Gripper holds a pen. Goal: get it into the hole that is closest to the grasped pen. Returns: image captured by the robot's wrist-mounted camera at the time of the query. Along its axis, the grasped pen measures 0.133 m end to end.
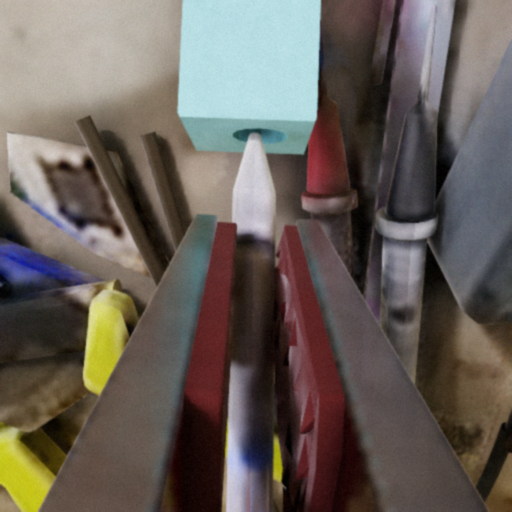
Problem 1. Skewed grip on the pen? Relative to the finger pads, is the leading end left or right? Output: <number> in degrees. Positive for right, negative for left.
-2

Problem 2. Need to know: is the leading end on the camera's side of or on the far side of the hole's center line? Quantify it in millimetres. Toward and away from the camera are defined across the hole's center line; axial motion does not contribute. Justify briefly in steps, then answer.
Leading end at (255, 133), hole at (260, 136)
Gap along the axis ≈ 0.4 mm
Pushed straight in, it lands at (255, 131)
Its miss has a component of 4.9 px towards the camera
Scale that way ≈ 1.66 px/mm
Offset = 4.9 / 1.66 = 3.0 mm
Answer: 3.0 mm to the camera's side

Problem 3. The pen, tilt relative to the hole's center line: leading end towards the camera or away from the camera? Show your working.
If it were straight, the pen would be seen about 74° from end-on
It's seen about 69° from end-on
Its rear end leans 74 - 69 = 5° towards the camera, so its leading end points away from the camera
Answer: Away

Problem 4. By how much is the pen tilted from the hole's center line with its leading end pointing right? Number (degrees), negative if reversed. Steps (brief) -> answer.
Leading end at (255, 133)
50 mm back along its center line: (250, 435)
If it were straight, that would be at (243, 428)
The difference has a component of 6.7 px right
At about 6.13 px/mm, that's 6.7 / 6.13 = 1.1 mm
Its rear end leans asin(1.1 / 50) = 1° that way, so its leading end points left
Answer: -1

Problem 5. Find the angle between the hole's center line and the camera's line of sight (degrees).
74

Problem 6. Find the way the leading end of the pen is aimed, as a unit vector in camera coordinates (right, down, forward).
[0.02, -0.99, 0.13]
